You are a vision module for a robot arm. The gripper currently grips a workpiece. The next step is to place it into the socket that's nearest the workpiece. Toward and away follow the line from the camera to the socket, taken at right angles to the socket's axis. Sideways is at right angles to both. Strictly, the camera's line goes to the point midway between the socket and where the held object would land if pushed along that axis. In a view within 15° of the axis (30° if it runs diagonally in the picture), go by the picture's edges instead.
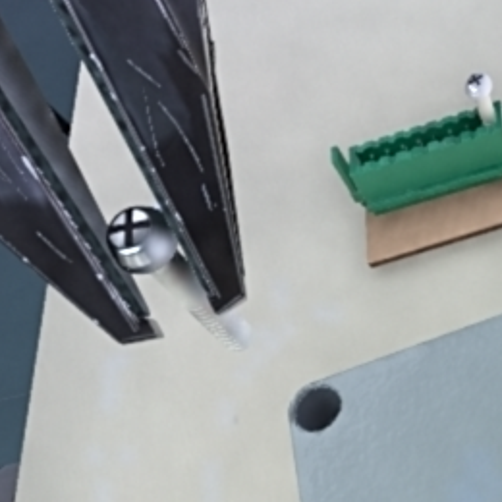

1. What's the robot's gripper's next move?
Swing the workpiece's back end 9° away from the camera, pivoting on its leading end. Then guide it straight in.
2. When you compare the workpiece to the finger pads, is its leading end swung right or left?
Right
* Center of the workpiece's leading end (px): (241, 339)
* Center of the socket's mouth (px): (317, 407)
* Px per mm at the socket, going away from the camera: 5.1
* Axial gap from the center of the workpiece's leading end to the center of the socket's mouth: 20.6 mm
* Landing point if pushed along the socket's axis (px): (318, 409)
